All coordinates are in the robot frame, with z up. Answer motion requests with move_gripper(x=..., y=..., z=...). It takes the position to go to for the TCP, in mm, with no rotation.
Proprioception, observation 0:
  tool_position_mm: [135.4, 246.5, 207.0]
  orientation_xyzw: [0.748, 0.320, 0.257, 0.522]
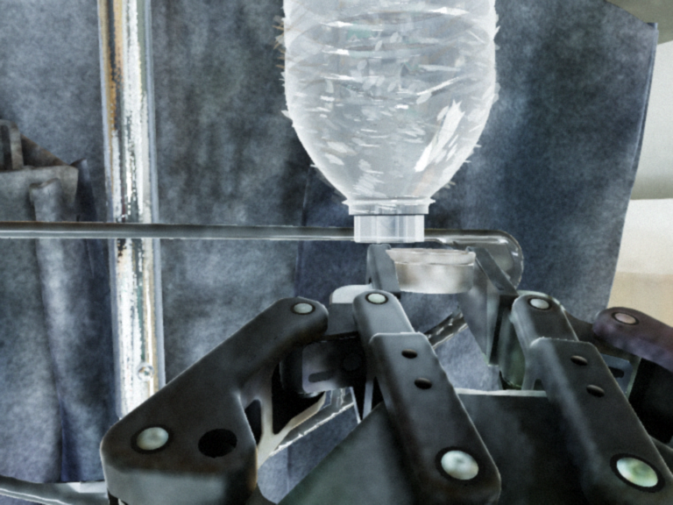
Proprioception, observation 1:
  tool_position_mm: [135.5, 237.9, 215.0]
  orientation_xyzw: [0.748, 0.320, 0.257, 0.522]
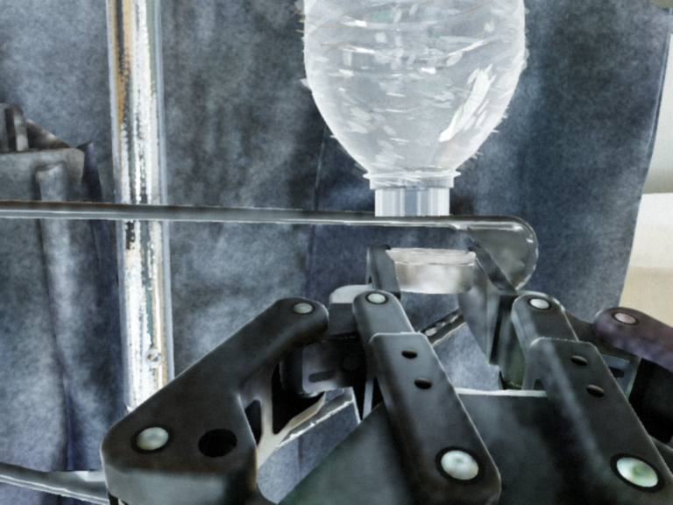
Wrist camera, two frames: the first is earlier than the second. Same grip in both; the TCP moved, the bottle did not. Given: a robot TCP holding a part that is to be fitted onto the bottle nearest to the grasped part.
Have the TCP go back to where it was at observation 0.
move_gripper(x=135.4, y=246.5, z=207.0)

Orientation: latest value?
[0.748, 0.320, 0.257, 0.522]

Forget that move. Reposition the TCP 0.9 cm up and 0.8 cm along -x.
move_gripper(x=127.5, y=237.9, z=224.0)
